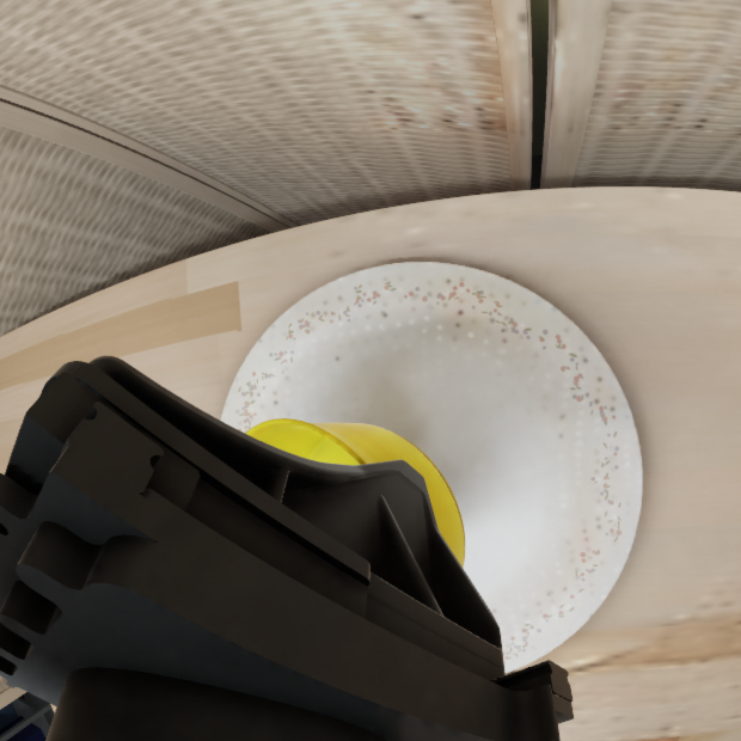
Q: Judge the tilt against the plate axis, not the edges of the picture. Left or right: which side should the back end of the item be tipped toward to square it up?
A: Right
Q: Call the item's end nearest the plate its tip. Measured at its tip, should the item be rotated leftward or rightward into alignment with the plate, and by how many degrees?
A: Leftward, 22°
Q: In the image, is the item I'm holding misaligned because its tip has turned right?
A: Yes
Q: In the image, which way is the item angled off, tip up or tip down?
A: Tip up
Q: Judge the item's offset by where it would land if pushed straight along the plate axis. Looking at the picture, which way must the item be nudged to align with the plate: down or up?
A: Down
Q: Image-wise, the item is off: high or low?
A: High
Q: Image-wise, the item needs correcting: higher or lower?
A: Lower
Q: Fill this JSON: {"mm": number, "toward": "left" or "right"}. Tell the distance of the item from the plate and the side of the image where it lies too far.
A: {"mm": 4, "toward": "left"}
